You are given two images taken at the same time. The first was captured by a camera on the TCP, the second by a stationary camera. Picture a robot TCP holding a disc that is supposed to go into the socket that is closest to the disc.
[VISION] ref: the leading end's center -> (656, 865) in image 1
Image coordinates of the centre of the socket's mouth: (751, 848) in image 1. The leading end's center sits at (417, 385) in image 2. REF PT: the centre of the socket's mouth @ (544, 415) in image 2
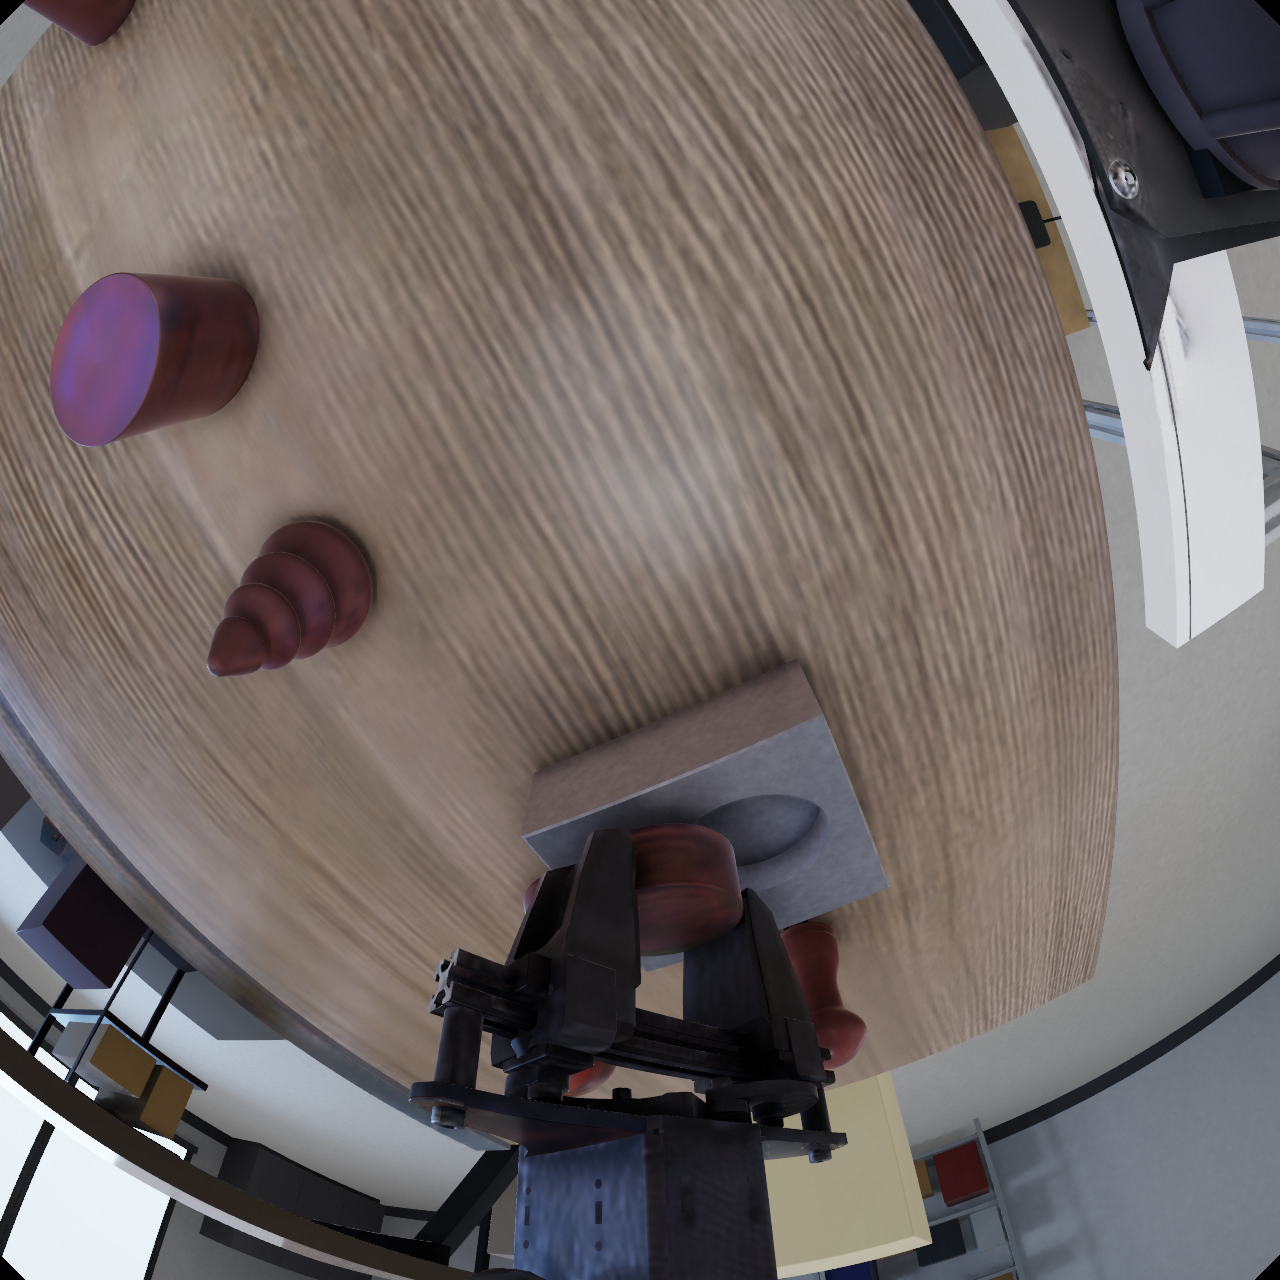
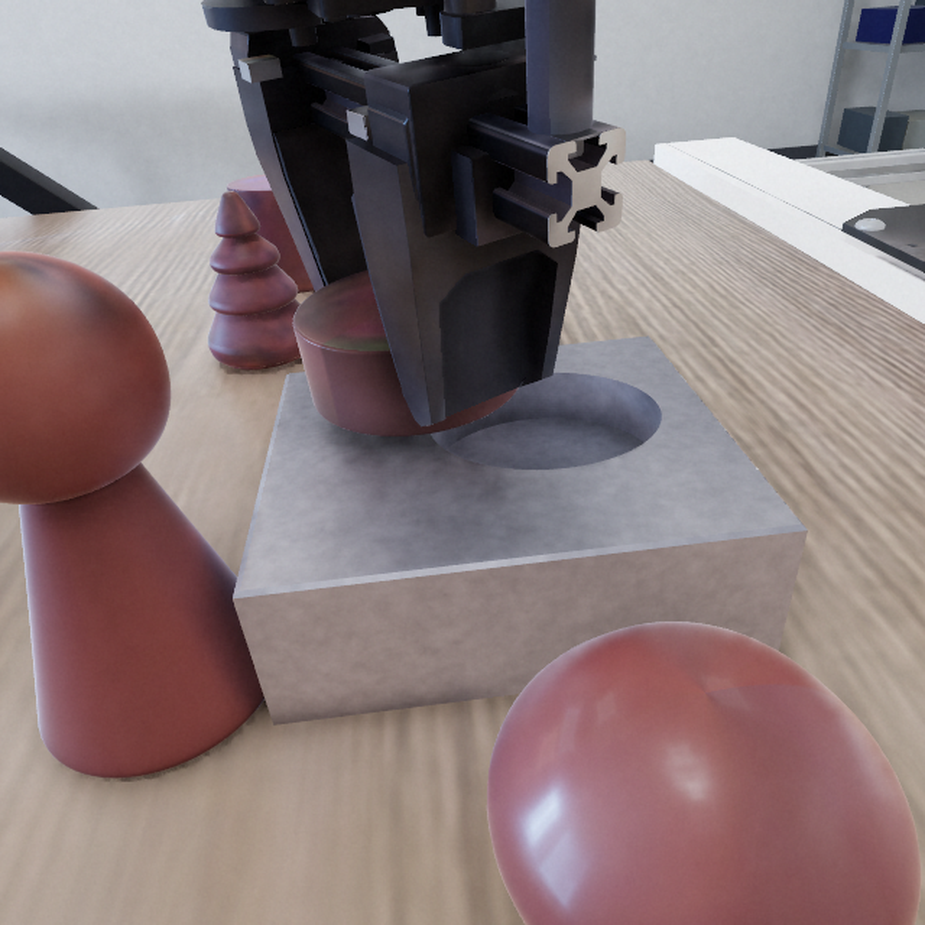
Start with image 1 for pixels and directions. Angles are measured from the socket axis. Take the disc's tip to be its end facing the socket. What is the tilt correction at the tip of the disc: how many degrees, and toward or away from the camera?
7° away from the camera
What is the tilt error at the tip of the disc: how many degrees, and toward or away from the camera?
7° toward the camera
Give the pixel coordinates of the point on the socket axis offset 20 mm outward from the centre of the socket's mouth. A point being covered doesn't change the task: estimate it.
(762, 906)
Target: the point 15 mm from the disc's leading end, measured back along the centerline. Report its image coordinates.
(658, 914)
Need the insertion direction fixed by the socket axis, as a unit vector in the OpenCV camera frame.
[0.00, -0.44, 0.90]
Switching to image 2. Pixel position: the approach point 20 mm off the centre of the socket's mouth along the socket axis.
(543, 314)
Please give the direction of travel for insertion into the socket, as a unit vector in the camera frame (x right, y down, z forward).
[0.07, 0.84, 0.54]
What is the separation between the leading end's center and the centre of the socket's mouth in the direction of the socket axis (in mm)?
4 mm
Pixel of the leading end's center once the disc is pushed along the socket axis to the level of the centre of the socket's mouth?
(419, 403)
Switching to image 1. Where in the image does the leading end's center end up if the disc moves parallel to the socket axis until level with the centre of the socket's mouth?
(656, 854)
